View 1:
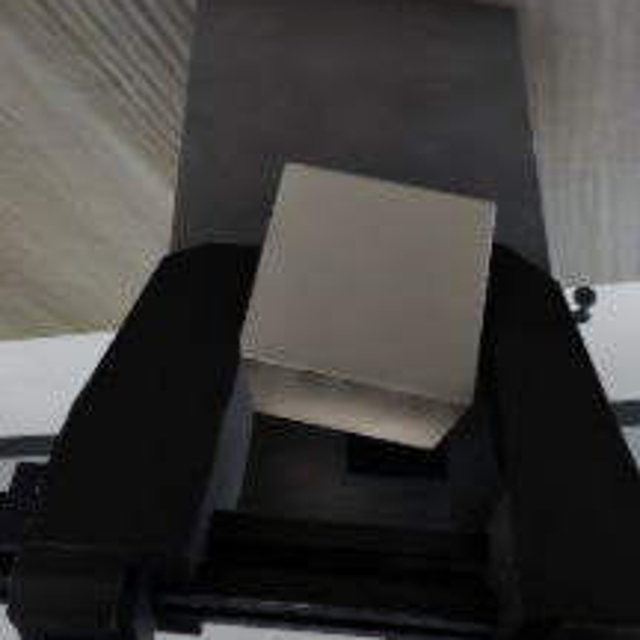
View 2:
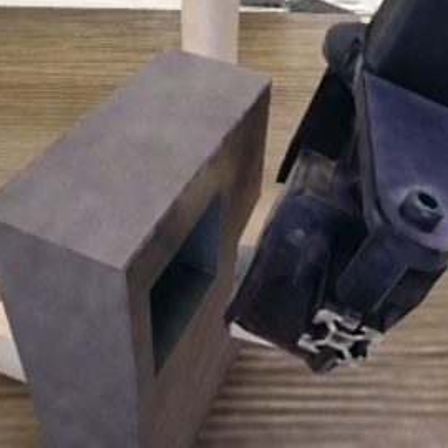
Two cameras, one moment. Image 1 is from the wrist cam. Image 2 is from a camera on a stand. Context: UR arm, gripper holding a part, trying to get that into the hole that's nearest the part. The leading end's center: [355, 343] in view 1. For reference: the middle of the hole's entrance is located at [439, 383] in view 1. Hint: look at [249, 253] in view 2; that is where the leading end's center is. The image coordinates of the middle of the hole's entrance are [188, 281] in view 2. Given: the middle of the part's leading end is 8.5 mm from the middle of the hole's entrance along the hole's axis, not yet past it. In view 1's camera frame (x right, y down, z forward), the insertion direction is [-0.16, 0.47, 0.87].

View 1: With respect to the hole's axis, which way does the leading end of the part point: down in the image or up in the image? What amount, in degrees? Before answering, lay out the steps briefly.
Leading end at [355, 343]
30 mm back along its center line: [374, 275]
If it were straight, that would be at [404, 269]
The difference has a component of 7.0 px down in the image
At about 7.18 px/mm, that's 7.0 / 7.18 = 1.0 mm
Its rear end leans asin(1.0 / 30) = 2° that way, so its leading end points up in the image
Answer: up, 2°
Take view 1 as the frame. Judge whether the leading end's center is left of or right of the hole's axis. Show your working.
Leading end at [355, 343], hole at [439, 383]
Gap along the axis ≈ 8.5 mm
Pushed straight in, it lands at [344, 358]
Its miss has a component of 93.9 px left
Scale that way ≈ 5.71 px/mm
Offset = 93.9 / 5.71 = 16.4 mm
Answer: left
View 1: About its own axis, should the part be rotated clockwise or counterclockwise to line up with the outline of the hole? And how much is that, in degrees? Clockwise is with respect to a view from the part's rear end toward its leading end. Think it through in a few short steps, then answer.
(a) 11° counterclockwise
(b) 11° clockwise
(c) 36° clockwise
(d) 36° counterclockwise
Across its leading end, its midline runs from [266, 324] to [444, 361]
Matched to the hole, that would run from [264, 340] to [445, 345]
So it's rolled about 11° clockwise
Answer: a
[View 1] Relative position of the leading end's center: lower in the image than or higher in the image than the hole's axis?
higher
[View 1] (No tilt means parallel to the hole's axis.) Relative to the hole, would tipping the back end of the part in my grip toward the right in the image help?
Yes
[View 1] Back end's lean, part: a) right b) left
b
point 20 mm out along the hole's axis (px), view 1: [479, 346]
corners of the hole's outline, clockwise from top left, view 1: [345, 290], [520, 303], [540, 483], [346, 474]
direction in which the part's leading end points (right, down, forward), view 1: [-0.03, 0.44, 0.90]
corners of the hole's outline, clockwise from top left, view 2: [220, 188], [217, 275], [154, 379], [149, 291]
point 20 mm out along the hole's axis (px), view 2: [268, 313]
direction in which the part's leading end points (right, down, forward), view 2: [-0.97, -0.18, 0.18]
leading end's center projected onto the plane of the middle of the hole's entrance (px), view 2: [218, 242]
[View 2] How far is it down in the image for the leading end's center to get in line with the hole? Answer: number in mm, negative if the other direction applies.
+11.2
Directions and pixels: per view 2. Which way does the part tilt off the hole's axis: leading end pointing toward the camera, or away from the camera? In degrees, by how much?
toward, 3°
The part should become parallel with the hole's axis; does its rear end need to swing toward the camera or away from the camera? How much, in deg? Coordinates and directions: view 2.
toward, 3°
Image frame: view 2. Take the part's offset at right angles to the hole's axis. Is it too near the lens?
No
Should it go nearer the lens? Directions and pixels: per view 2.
Yes
